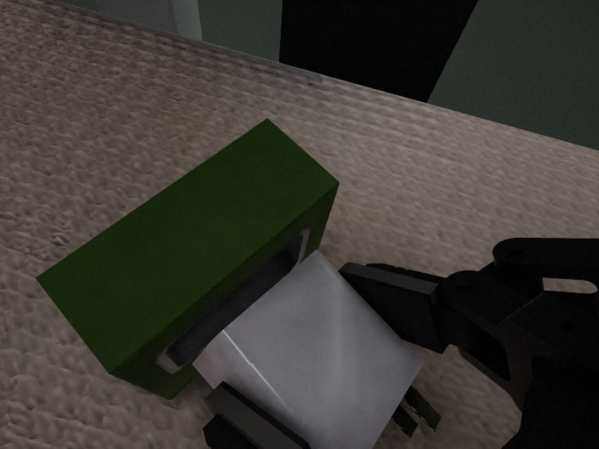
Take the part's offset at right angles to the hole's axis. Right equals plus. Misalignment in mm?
3.4 mm
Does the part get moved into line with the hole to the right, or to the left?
left
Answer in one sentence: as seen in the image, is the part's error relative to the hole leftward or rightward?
Its error is rightward.
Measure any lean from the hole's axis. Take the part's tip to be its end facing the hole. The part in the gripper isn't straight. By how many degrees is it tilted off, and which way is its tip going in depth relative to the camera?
8°, tip toward the camera
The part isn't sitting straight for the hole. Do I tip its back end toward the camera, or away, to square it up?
Toward
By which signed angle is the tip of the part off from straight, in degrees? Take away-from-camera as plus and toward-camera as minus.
-8°
